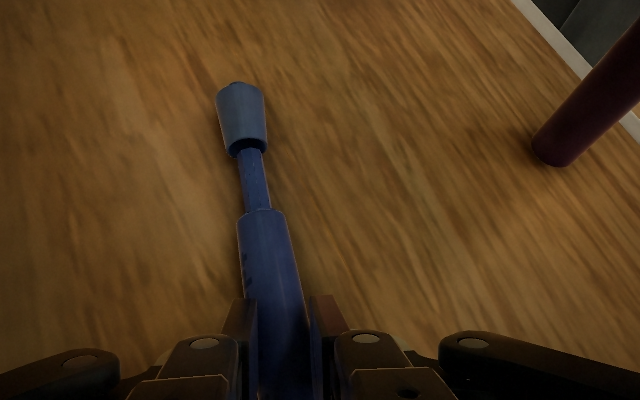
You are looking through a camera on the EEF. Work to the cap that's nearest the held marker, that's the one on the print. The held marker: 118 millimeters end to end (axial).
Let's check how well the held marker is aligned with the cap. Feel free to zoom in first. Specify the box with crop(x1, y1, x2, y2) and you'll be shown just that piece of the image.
crop(170, 120, 300, 250)
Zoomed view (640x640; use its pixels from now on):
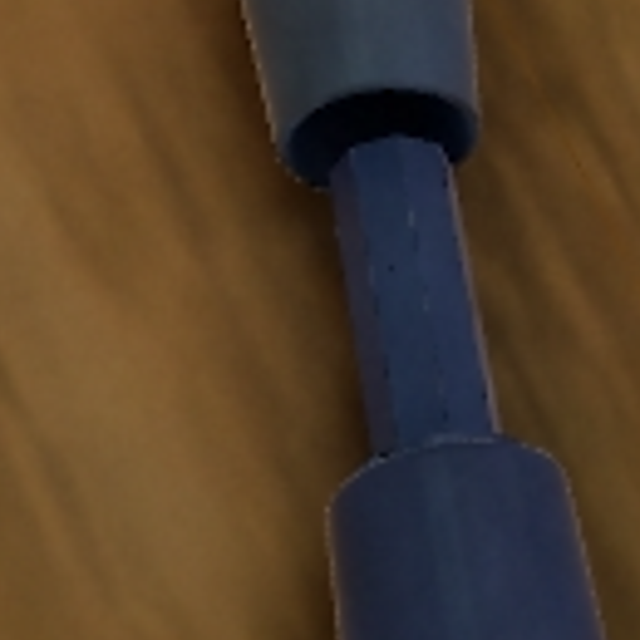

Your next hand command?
It's lined up and straight, so guide it straight in.
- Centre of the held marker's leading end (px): (390, 170)
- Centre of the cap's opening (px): (380, 143)
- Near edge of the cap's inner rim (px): (371, 90)
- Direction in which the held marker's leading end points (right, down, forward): [-0.21, -0.87, 0.44]
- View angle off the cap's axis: 56°
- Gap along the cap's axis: 1.5 mm
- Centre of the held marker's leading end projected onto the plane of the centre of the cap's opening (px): (388, 154)
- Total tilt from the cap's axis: 1°
